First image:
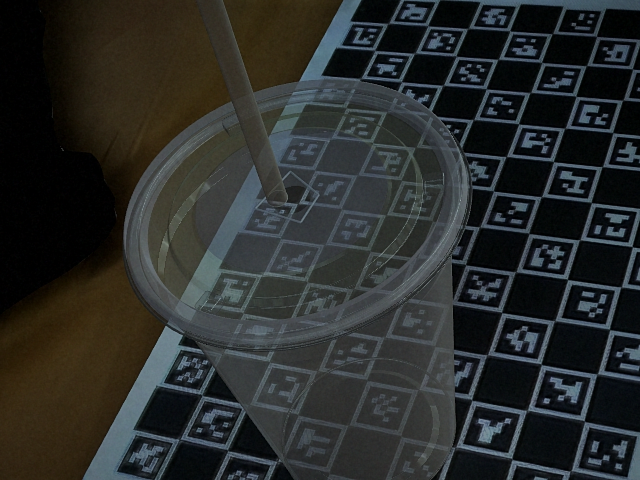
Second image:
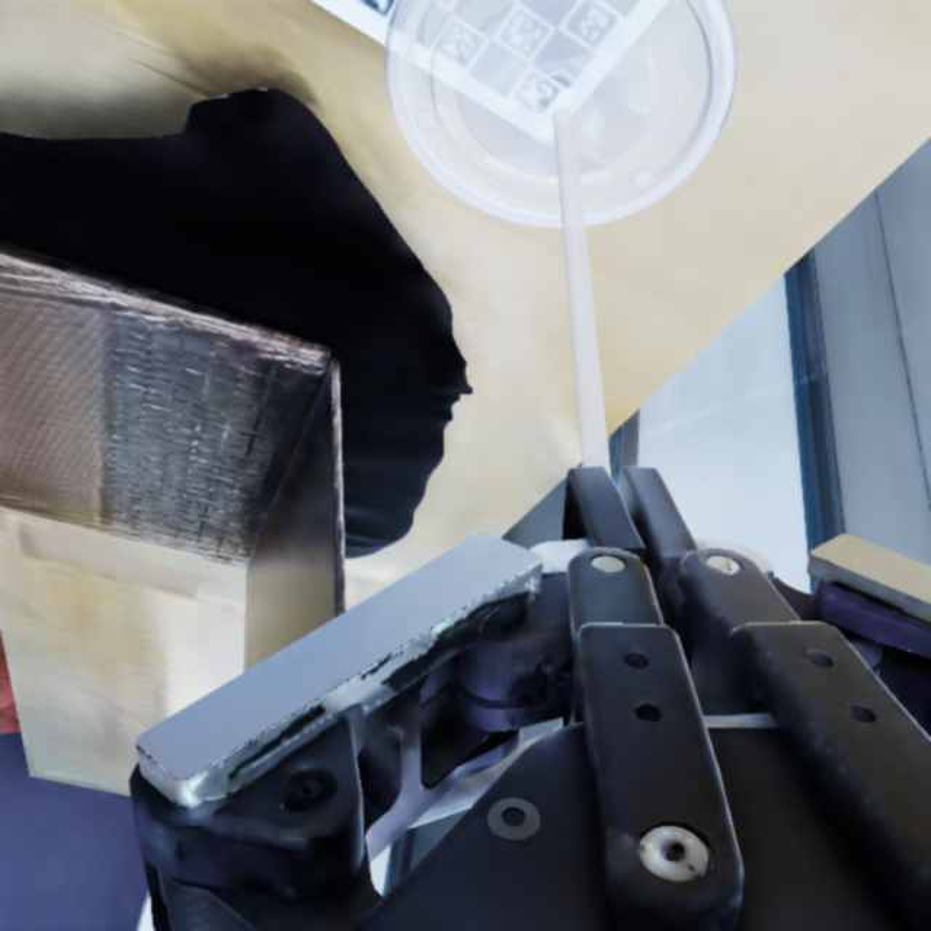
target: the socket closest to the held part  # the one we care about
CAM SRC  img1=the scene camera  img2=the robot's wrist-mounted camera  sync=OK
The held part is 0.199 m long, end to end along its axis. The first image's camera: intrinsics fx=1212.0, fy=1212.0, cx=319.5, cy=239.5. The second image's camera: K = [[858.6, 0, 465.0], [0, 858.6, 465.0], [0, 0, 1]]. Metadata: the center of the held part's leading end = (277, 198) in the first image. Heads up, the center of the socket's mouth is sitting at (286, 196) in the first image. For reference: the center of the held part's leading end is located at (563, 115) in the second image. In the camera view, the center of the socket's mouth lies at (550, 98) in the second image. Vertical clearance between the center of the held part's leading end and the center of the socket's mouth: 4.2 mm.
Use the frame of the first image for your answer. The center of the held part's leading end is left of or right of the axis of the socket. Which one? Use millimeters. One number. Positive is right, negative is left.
-3
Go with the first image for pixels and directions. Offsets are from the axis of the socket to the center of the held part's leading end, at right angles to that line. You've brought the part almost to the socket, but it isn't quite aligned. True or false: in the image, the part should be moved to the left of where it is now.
False
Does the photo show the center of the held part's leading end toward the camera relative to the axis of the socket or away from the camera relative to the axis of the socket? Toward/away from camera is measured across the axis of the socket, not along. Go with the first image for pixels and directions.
Toward
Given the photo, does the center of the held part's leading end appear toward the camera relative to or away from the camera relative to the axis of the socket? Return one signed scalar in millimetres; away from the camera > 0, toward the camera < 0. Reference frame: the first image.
-4
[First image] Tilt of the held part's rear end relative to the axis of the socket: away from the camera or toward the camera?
Toward
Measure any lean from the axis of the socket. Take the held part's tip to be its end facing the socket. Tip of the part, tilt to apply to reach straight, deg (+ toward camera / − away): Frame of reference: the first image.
7°
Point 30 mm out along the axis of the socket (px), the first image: (261, 119)
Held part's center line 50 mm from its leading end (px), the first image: (236, 79)
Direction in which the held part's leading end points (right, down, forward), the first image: [0.17, 0.56, 0.81]
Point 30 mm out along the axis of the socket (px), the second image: (542, 165)
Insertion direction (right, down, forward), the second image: [0.13, -0.84, 0.53]
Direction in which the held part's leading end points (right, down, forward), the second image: [0.00, -0.84, 0.54]
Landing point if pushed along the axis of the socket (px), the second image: (564, 106)
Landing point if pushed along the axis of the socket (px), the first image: (280, 208)
